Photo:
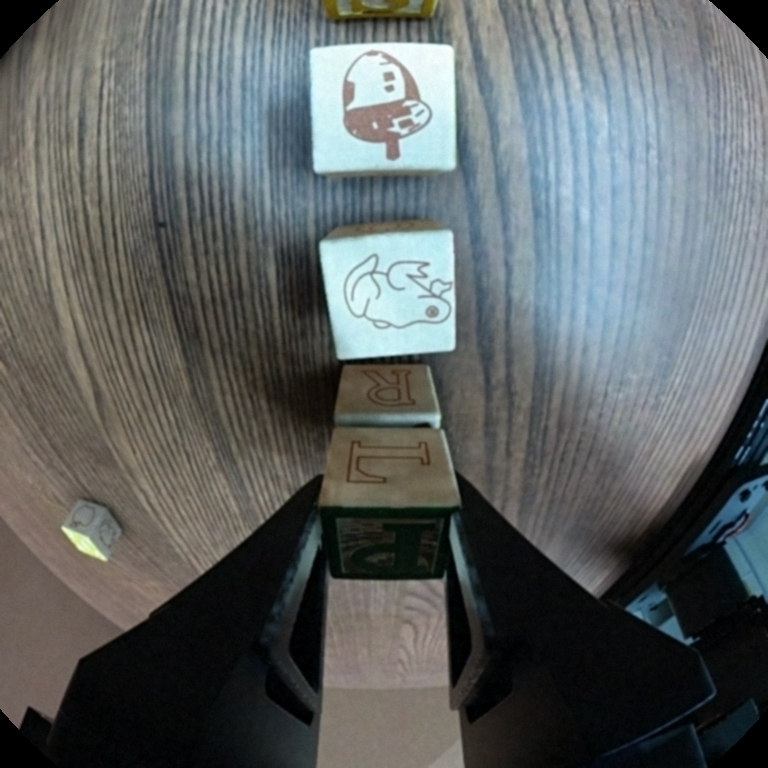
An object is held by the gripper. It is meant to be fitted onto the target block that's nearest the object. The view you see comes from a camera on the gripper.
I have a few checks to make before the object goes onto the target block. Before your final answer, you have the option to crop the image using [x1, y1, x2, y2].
[250, 390, 500, 640]
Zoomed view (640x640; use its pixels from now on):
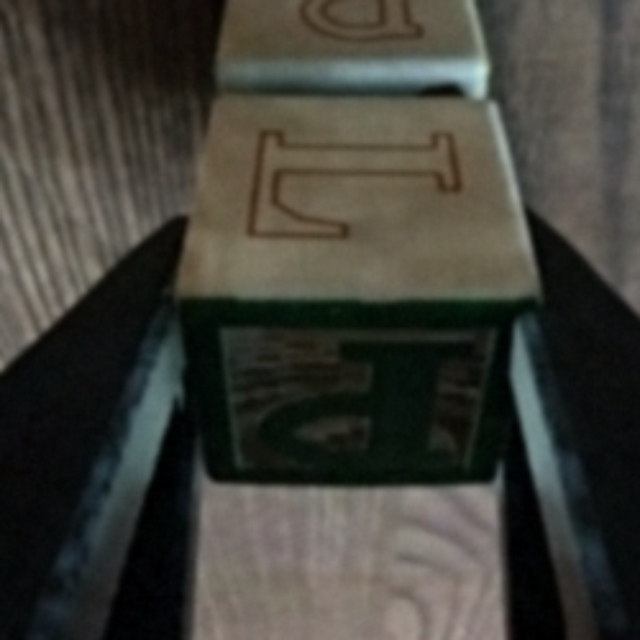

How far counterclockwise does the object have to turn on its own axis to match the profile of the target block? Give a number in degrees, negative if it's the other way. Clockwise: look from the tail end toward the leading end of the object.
1

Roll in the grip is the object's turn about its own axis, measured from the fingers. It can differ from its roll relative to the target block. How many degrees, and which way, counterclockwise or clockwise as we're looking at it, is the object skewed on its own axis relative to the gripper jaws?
2 degrees clockwise

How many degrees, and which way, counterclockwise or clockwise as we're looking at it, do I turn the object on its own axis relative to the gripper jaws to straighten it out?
2 degrees counterclockwise

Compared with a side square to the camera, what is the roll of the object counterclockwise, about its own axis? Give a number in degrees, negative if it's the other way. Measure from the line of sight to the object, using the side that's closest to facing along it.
-2

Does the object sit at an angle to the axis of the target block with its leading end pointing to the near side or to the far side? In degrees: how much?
5° to the far side

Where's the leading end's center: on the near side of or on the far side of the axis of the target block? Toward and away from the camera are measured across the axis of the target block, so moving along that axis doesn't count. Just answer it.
far side

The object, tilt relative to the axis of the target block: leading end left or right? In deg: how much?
0°
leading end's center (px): [352, 199]
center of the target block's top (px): [351, 168]
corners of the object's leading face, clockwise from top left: [214, 89], [496, 92], [469, 288], [231, 286]
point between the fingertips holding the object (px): [352, 279]
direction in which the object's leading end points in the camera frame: [0.00, -0.45, 0.89]
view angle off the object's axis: 41°
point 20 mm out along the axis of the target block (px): [352, 305]
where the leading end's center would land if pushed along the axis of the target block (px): [352, 179]
